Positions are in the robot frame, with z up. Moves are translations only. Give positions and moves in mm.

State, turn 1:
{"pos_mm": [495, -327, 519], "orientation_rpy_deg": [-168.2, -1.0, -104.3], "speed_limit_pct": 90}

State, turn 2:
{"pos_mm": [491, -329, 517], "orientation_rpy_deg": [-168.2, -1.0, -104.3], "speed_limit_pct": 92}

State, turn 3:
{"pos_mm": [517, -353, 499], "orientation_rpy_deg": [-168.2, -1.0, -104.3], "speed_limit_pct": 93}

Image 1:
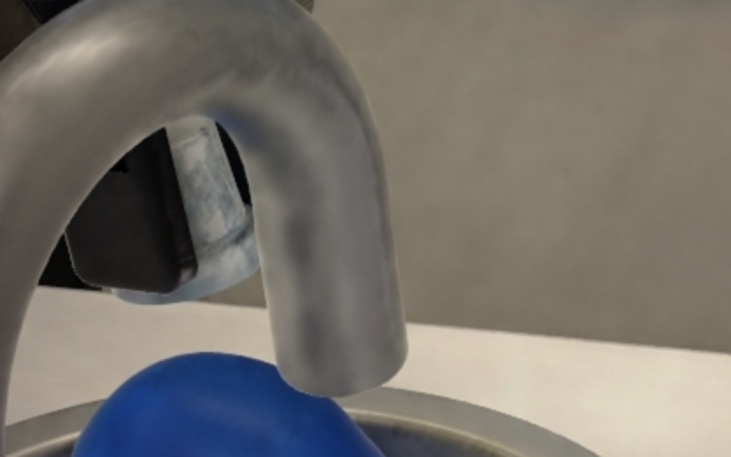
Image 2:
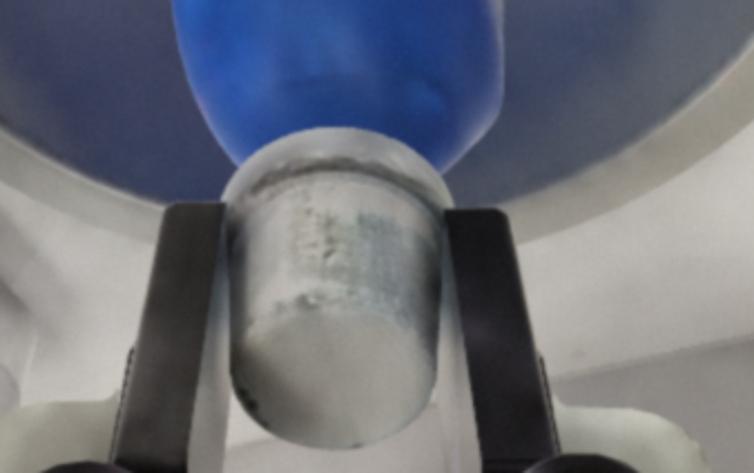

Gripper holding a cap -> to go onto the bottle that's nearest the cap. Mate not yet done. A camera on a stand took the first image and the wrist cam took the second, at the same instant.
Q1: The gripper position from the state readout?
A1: [517, -353, 499]
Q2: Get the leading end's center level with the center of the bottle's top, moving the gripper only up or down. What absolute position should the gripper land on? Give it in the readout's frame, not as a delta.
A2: [517, -353, 482]
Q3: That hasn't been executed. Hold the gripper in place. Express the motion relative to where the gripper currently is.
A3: [0, 0, 0]
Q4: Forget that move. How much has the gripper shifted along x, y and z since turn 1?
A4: [22, -26, -20]
